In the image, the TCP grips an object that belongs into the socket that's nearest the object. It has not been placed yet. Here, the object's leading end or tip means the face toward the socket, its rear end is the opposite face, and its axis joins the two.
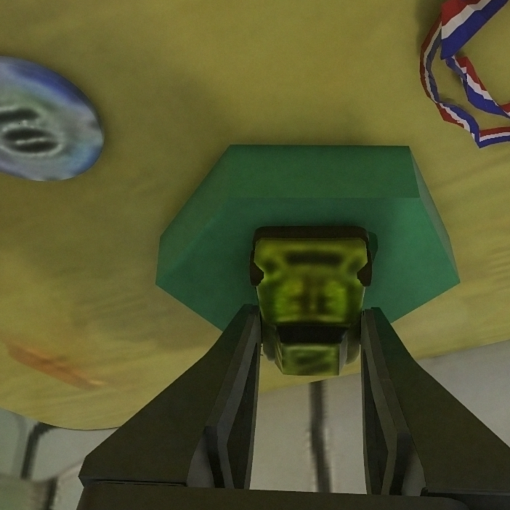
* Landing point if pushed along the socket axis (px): (310, 275)
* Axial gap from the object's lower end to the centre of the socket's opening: 4.5 mm
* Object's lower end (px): (310, 287)
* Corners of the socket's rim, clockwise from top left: (255, 231), (384, 231), (351, 325), (254, 326)
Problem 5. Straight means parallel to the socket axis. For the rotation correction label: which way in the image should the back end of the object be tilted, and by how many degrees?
Right, 3.9°
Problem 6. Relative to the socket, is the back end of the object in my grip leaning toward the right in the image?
No
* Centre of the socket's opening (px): (310, 285)
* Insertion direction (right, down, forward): [-0.03, -0.85, 0.53]
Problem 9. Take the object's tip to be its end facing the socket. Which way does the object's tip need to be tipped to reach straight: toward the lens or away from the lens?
Toward the lens, by 8.0°.
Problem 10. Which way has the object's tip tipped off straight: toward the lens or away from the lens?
Away from the lens, by 8.0°.
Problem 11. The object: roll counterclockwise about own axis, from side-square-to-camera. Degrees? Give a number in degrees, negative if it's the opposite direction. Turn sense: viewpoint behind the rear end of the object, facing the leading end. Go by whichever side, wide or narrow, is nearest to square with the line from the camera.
0.8
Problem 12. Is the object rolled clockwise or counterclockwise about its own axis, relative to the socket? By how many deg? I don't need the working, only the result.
5.5° counterclockwise
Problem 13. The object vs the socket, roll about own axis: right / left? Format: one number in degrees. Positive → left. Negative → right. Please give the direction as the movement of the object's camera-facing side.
5.5
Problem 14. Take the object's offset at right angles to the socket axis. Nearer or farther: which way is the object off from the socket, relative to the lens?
Nearer
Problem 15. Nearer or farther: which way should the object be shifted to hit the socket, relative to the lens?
Farther
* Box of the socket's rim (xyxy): [254, 231, 384, 326]
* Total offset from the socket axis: 6.3 mm
